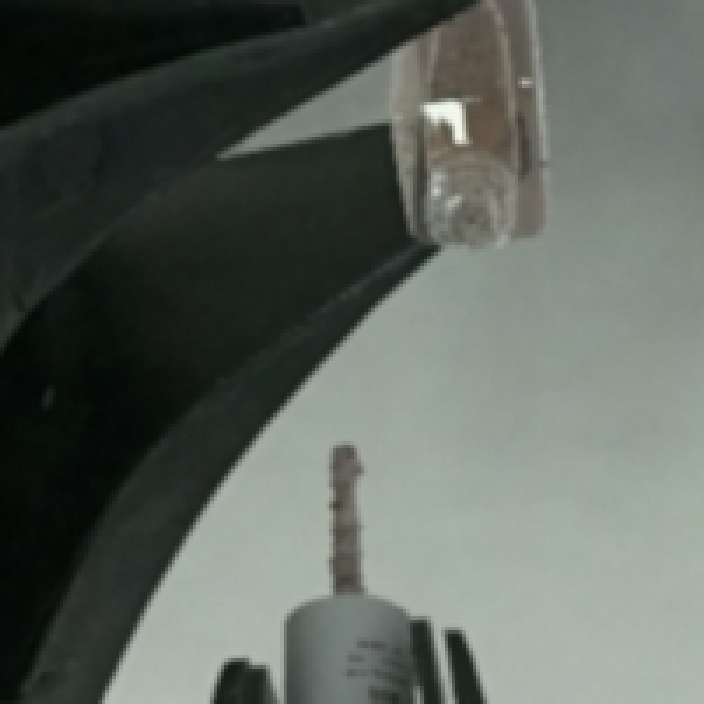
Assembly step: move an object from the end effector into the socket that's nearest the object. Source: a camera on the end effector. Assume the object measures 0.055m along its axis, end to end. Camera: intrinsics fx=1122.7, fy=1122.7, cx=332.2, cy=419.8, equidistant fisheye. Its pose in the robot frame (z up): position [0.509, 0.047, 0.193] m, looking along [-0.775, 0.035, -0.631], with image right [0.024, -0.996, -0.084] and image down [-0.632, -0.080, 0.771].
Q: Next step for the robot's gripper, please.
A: Swing the object's rear end 5.4° to the left, pivoting on its leading end. Shift the object 14.4 mm to the right and 19.6 mm nearer to the camera. Then slide it straight in.
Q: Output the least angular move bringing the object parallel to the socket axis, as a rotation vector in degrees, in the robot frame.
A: [-5, 1, 0]
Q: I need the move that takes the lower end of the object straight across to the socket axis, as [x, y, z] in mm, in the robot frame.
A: [20.1, -13.7, 0.0]
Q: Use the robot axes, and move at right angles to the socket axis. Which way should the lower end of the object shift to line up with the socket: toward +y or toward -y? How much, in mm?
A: 13.7 mm -y
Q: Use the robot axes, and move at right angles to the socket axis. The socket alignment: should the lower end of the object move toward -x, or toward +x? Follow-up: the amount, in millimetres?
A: 20.1 mm +x
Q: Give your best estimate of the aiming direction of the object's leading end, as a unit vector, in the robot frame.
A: [0.02, 0.10, -1.00]
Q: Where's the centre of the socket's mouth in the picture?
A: [471, 226]
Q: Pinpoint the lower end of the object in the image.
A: [344, 446]
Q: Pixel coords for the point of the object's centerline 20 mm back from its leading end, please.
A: [347, 584]
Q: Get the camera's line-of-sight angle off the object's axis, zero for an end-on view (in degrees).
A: 53.4
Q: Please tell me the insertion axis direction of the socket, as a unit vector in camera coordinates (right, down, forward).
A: [0.08, -0.77, 0.63]
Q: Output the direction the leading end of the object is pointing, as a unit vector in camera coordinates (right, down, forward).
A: [-0.01, -0.79, 0.62]
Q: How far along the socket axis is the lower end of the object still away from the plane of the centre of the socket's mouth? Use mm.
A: 21.0 mm
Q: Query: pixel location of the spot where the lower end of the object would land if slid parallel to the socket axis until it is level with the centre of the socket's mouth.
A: [356, 327]
